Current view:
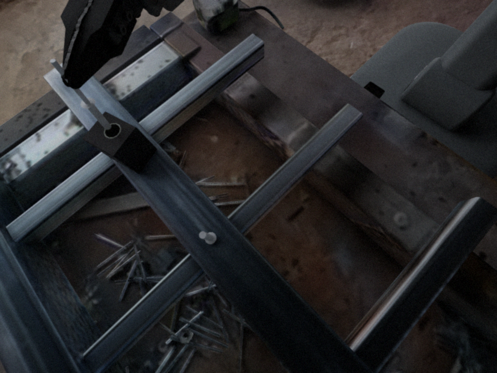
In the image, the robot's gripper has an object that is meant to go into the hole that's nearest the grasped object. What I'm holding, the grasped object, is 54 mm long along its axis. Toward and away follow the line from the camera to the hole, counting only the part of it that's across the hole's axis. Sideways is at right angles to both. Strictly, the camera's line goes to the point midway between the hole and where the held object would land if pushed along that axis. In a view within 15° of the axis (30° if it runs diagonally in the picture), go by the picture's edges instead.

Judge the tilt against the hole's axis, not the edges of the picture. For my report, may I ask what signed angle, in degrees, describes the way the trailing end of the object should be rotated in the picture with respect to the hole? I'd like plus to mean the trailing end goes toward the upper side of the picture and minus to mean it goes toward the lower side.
-8°
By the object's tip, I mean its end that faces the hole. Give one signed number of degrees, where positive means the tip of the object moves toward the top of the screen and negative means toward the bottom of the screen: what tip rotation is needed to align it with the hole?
8
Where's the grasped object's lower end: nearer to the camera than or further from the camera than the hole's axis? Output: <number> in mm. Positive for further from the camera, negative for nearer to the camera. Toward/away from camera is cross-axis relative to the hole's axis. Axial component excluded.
4
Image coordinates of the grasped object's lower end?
(108, 127)
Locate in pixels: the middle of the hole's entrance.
(112, 130)
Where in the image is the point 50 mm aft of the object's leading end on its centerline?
(58, 67)
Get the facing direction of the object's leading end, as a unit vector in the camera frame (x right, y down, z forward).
[-0.04, 0.39, 0.92]
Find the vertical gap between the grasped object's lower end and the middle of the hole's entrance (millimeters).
1 mm
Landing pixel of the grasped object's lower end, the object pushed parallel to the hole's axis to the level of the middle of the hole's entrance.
(108, 127)
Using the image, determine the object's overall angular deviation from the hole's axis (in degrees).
8°
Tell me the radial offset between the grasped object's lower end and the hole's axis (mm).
4 mm
